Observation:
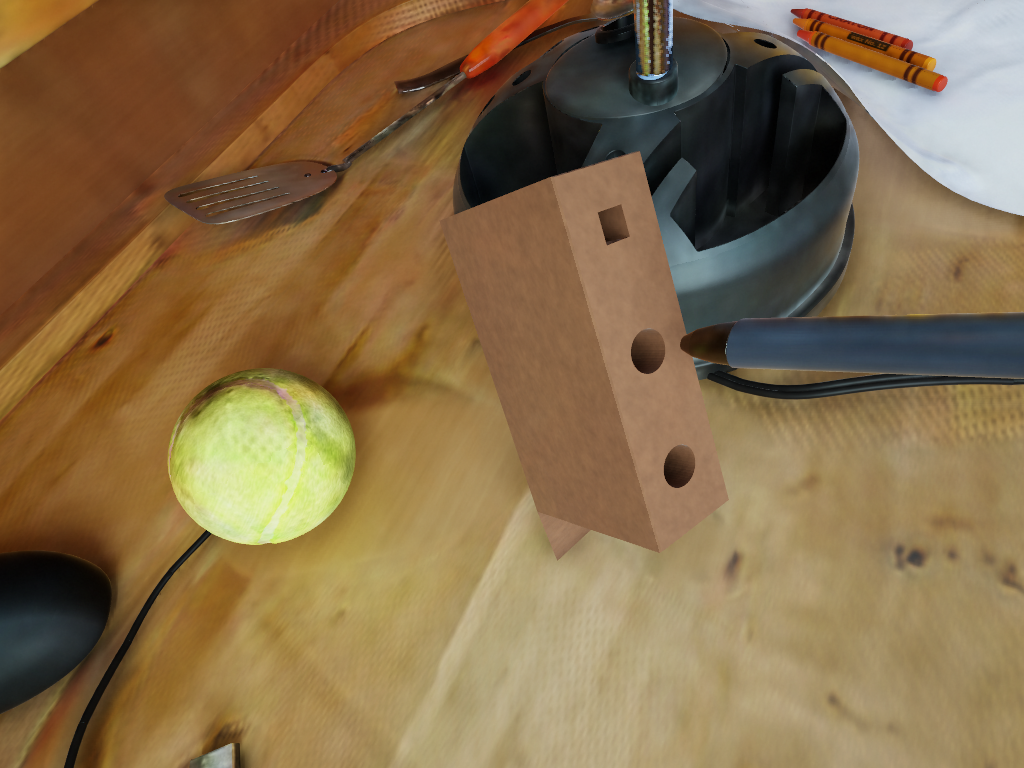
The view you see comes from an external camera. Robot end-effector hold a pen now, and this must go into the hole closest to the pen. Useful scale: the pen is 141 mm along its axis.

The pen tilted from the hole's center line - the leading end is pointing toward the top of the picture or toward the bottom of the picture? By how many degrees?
2 degrees up

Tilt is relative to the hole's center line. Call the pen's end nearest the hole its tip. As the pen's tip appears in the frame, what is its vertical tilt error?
Tip tilted up

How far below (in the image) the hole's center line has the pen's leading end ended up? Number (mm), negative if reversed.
-1.5

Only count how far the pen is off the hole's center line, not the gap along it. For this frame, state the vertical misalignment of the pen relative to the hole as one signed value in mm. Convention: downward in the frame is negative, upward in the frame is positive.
+1.5 mm

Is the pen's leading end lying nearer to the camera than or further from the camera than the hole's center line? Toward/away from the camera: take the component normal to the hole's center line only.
Nearer

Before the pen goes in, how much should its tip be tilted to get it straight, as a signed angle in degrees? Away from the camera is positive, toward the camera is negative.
+9°

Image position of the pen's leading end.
[683, 343]

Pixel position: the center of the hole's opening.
[648, 351]

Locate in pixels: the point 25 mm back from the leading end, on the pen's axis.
[805, 344]

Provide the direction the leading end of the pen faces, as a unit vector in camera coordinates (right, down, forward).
[-0.68, -0.05, 0.74]

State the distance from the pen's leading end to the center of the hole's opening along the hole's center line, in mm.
11.9

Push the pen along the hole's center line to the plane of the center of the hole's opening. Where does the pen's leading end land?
[641, 344]
